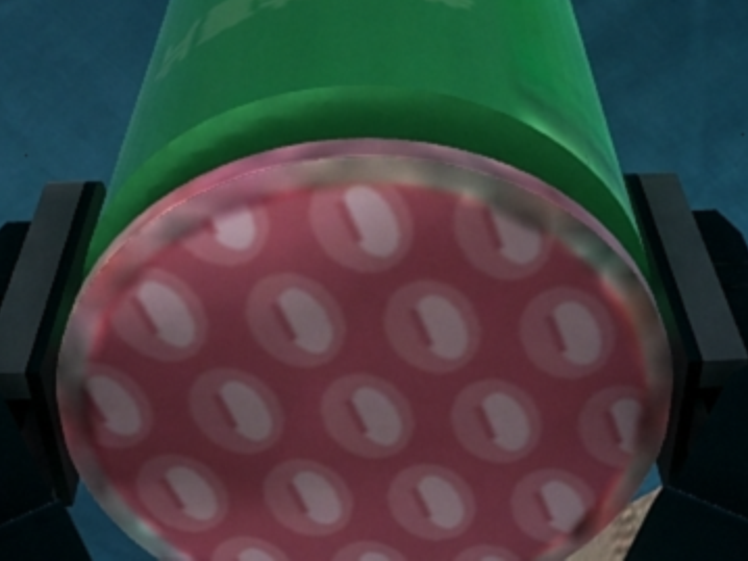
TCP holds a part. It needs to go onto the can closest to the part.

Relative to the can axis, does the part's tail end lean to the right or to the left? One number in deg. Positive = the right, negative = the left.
1
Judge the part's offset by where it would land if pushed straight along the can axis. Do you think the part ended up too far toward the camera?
No
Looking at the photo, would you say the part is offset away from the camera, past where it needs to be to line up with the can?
Yes
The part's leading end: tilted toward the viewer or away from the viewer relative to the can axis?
away
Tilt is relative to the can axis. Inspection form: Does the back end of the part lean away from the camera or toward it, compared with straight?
The back end leans 3° toward the camera.
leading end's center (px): [367, 393]
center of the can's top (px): [368, 328]
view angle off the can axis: 42°
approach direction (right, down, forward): [-0.01, -0.57, 0.82]
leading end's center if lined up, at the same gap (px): [366, 375]
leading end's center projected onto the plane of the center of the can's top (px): [368, 346]
